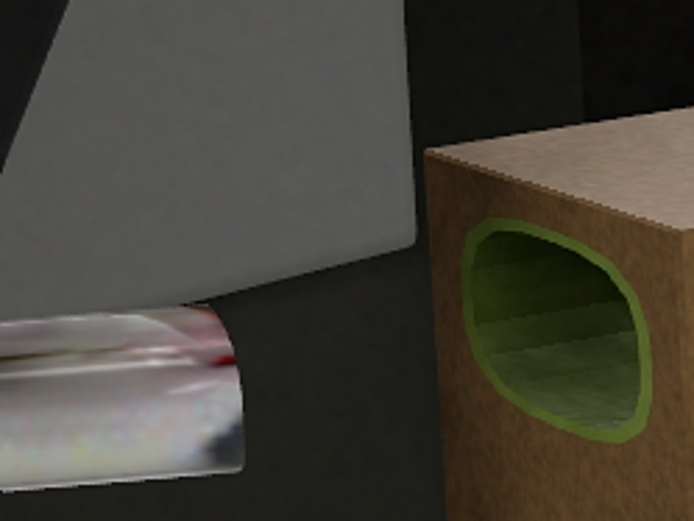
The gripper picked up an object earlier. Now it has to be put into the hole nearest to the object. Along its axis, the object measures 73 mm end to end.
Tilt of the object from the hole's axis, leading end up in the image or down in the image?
down

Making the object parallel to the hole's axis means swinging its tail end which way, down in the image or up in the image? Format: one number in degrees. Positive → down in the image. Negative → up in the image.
+5.2

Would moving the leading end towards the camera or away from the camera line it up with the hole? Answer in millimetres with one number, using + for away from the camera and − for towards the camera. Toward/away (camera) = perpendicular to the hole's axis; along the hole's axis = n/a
+0.4

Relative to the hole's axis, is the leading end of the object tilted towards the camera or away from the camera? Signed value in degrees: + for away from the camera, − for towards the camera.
-17.6
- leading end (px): (223, 386)
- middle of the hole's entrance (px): (554, 329)
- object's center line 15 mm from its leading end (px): (68, 399)
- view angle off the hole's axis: 63.5 deg
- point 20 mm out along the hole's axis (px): (374, 360)
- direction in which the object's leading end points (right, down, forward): [0.98, -0.08, 0.20]
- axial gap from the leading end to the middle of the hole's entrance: 36.5 mm
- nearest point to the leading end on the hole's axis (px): (222, 386)
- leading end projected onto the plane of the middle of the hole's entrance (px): (555, 329)
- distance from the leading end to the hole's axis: 0.4 mm
